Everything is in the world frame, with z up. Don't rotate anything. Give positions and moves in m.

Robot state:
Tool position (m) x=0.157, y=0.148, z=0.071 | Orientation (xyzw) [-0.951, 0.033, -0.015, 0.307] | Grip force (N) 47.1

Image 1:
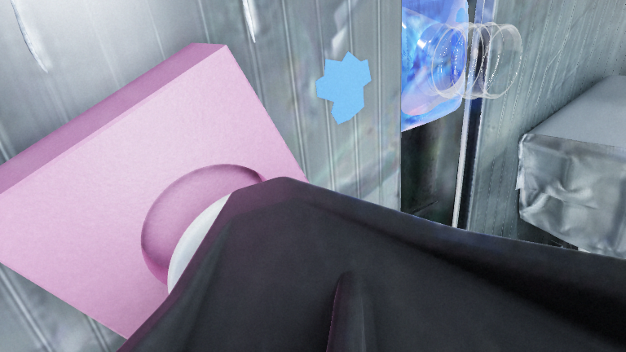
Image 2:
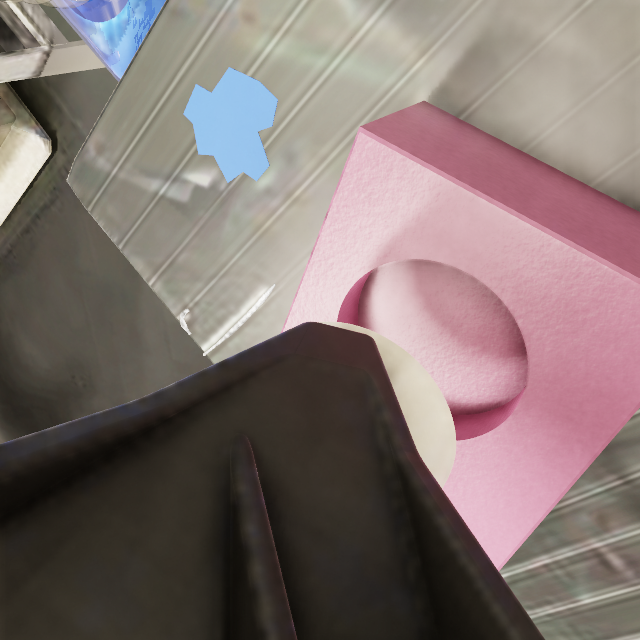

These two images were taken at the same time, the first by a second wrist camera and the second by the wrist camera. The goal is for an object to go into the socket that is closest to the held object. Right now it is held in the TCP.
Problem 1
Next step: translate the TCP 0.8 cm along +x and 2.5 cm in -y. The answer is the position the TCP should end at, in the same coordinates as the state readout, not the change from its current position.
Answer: x=0.165, y=0.123, z=0.071
